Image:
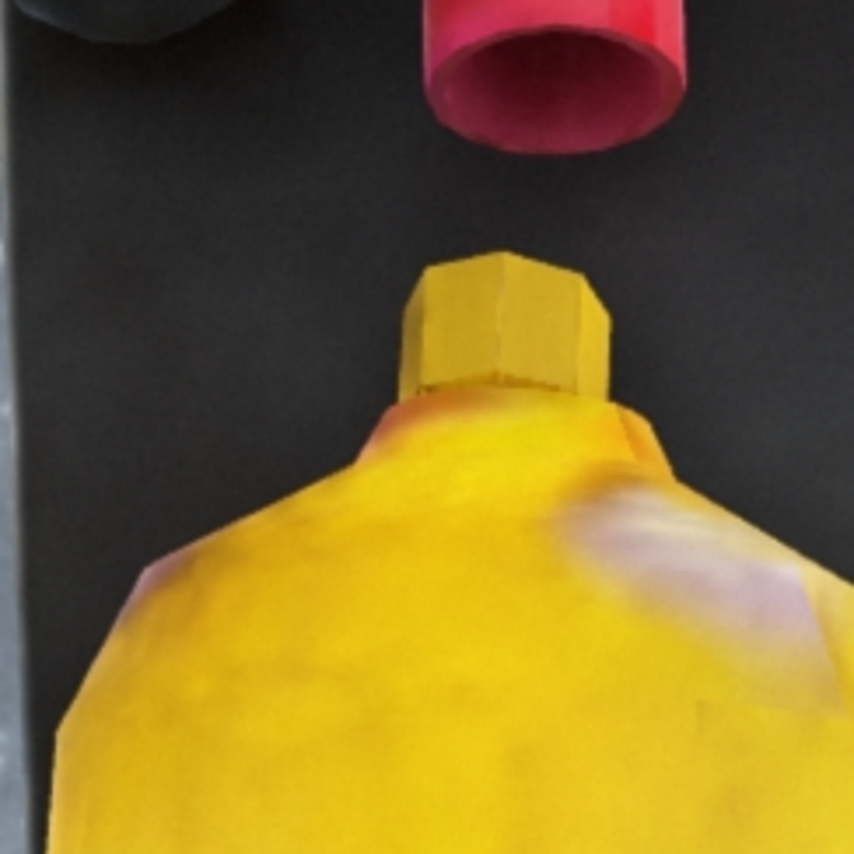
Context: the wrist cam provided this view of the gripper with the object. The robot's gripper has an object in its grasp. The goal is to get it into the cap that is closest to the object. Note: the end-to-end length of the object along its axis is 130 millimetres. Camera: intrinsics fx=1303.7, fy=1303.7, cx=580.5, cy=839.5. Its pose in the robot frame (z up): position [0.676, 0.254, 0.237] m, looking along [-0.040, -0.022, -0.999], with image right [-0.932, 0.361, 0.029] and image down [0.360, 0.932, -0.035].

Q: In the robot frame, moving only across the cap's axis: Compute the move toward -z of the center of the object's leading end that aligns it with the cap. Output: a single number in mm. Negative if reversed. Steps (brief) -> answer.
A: Move to the right ≈ 3.7 mm, along [-0.94, 0.35, 0.00]
Move further from the camera ≈ 2.9 mm, along [-0.02, -0.08, -1.00]
z: 3.7 × 0.0 + 2.9 × -1.0 = -2.9 mm
Answer: 2.9

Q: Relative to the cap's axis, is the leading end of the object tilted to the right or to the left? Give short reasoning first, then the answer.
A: Leading end at (507, 313)
30 mm back along its center line: (488, 701)
If it were straight, that would be at (510, 714)
The difference has a component of 20.1 px to the left
At about 13.58 px/mm, that's 20.1 / 13.58 = 1.5 mm
Its tail end leans asin(1.5 / 30) = 3° that way, so its leading end points to the right
Answer: right

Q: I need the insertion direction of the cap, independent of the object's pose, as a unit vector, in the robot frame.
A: [-0.35, -0.93, 0.08]

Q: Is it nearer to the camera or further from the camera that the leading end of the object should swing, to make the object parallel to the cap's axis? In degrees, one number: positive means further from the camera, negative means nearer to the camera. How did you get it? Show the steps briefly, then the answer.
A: If it were straight, the object would be seen about 71° from end-on
It's seen about 59° from end-on
Its tail end leans 71 - 59 = 12° nearer to the camera, so its leading end points further from the camera
Answer: -12

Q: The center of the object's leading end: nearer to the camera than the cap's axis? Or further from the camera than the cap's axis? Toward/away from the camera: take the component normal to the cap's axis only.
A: nearer

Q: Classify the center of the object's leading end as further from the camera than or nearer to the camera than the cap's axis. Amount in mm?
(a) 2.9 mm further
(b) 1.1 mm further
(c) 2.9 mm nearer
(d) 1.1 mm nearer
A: c

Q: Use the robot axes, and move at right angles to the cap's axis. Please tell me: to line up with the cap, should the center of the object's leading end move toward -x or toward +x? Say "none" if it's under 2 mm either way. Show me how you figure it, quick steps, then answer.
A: Move to the right ≈ 3.7 mm, along [-0.94, 0.35, 0.00]
Move further from the camera ≈ 2.9 mm, along [-0.02, -0.08, -1.00]
x: 3.7 × -0.94 + 2.9 × -0.02 = -3.5 mm
Answer: -x

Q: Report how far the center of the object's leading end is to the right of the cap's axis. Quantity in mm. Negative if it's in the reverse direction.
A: -3.7

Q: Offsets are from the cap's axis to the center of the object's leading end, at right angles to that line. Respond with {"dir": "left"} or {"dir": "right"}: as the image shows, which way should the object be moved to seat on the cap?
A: {"dir": "right"}

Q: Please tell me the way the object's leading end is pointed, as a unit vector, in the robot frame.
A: [-0.40, -0.91, -0.12]
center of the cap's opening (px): (555, 92)
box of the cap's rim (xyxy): [446, 29, 665, 145]
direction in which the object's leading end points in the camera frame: [0.04, -0.99, 0.16]
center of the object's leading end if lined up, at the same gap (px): (556, 327)
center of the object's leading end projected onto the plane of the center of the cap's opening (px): (505, 71)
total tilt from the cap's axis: 12 degrees
